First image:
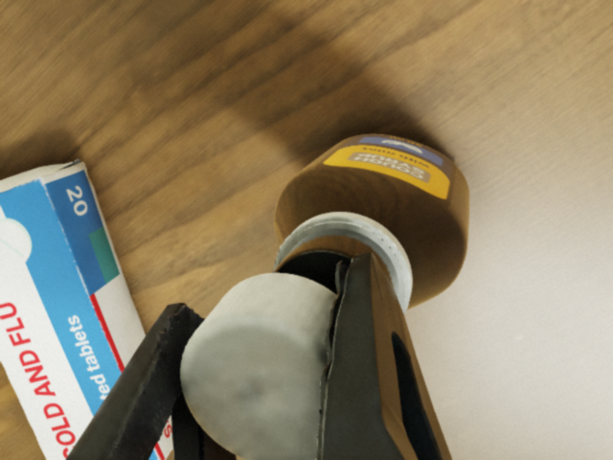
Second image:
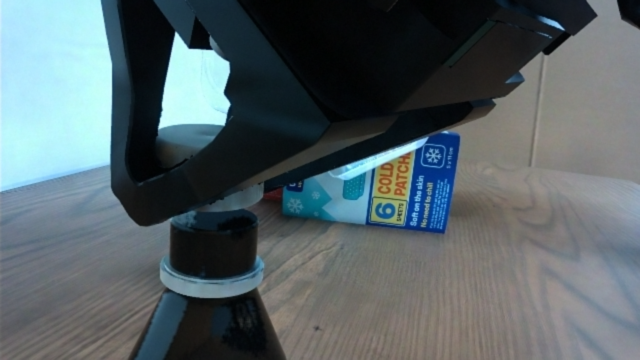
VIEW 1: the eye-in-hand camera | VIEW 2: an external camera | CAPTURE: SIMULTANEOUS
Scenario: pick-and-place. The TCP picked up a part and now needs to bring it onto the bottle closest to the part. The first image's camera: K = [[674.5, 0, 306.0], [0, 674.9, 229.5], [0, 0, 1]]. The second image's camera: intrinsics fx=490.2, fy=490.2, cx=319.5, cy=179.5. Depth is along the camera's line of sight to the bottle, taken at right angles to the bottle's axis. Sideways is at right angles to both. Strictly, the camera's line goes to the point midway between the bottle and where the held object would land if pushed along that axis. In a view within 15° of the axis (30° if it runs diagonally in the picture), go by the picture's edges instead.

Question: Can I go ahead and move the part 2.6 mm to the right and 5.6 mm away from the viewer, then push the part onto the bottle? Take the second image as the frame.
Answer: No. Tilt the part's tail end 5 degrees away from the viewer, pivoting on its leading end. Then make that move, and slide it straight on.
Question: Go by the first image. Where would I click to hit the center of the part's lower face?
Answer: [288, 347]
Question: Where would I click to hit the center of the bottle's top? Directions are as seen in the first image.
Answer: [325, 310]
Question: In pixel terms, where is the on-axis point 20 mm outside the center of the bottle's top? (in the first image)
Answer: [298, 358]
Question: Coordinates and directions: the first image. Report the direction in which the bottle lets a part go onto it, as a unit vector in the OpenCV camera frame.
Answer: [0.25, -0.29, 0.93]
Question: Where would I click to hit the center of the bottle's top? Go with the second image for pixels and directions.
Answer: [215, 216]
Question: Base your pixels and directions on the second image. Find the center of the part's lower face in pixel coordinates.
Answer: [207, 190]
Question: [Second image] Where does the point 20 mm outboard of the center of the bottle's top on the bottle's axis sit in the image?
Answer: [219, 148]
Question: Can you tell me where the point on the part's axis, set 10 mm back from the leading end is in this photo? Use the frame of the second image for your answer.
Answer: [209, 155]
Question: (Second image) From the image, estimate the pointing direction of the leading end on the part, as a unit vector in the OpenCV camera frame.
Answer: [-0.11, 0.94, 0.31]
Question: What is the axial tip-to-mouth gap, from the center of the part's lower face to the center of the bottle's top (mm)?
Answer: 9.1
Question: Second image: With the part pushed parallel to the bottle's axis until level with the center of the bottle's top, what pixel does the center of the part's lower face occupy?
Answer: [205, 222]
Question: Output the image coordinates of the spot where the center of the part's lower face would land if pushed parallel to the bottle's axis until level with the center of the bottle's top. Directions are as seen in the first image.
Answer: [301, 326]
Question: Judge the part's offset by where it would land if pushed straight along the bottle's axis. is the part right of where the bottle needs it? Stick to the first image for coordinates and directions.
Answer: no
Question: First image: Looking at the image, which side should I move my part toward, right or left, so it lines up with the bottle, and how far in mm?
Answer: Right, 2.4 mm
